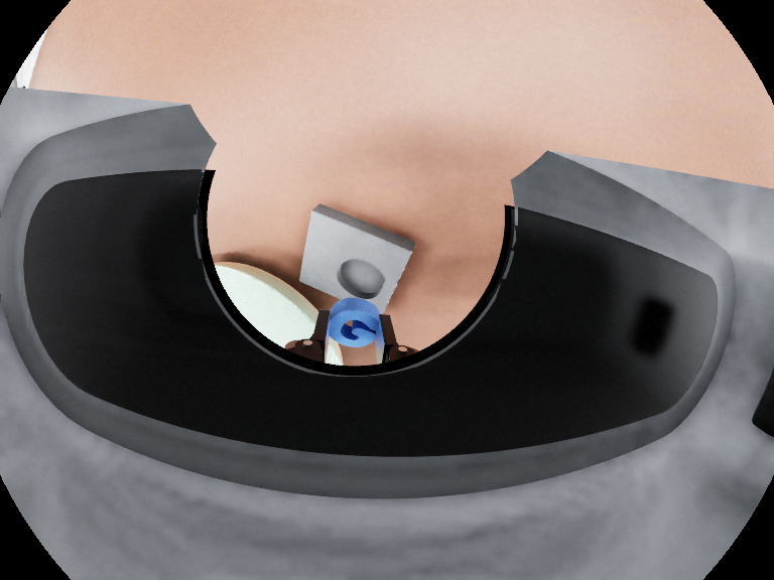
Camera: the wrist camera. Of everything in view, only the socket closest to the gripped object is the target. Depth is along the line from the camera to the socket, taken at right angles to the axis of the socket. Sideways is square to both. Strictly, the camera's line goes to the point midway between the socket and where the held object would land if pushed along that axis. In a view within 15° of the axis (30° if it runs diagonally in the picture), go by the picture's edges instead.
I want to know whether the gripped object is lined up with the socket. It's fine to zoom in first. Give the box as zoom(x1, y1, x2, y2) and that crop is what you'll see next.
zoom(300, 230, 430, 360)
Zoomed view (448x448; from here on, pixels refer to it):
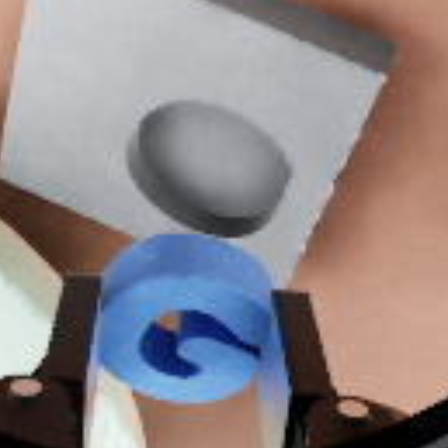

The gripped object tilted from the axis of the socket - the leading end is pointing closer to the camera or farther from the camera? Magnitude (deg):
9° farther

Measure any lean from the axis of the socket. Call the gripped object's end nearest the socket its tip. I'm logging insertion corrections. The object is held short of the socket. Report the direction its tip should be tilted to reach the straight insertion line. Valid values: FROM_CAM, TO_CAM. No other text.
TO_CAM

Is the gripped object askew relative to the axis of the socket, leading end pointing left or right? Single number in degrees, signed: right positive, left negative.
-16

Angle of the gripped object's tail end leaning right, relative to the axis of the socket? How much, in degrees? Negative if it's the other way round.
16
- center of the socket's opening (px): [206, 169]
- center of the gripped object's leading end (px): [184, 295]
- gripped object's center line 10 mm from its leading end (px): [183, 333]
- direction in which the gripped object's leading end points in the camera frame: [-0.07, -0.60, 0.79]
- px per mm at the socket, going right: 4.8
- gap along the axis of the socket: 35 mm
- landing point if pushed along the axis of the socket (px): [239, 184]
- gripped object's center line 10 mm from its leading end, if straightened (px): [166, 333]
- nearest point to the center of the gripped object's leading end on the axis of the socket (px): [147, 278]
